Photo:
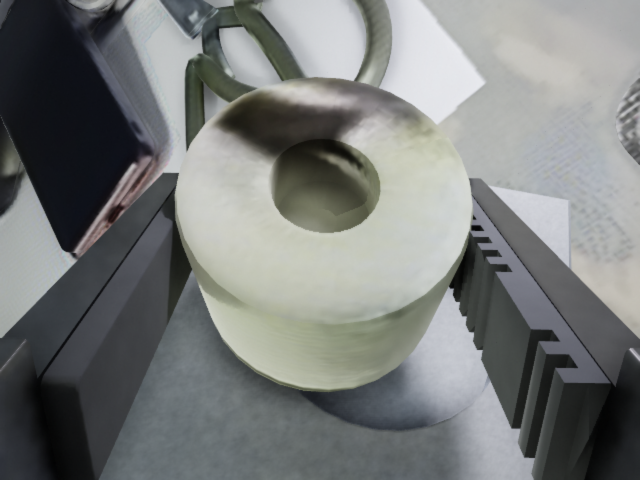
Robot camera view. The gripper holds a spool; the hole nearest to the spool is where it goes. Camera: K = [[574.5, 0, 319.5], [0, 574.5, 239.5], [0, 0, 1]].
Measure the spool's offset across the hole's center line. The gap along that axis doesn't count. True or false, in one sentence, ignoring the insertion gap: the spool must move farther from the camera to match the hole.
False, it must not move farther from the camera.
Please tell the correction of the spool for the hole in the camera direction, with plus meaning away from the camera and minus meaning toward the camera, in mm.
-1 mm
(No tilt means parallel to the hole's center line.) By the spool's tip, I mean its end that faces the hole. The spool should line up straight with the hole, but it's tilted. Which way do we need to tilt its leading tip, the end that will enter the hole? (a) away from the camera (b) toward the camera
b
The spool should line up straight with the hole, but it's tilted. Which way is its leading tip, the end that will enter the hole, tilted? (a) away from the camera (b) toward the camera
a
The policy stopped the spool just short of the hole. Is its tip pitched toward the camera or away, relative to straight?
Its tip is pitched away from the camera.
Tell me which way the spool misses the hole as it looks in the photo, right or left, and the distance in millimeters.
Left, 12 millimeters
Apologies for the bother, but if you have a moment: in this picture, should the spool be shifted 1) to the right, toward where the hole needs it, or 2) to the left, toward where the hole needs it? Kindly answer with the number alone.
1
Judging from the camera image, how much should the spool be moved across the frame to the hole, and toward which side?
12 mm toward the right
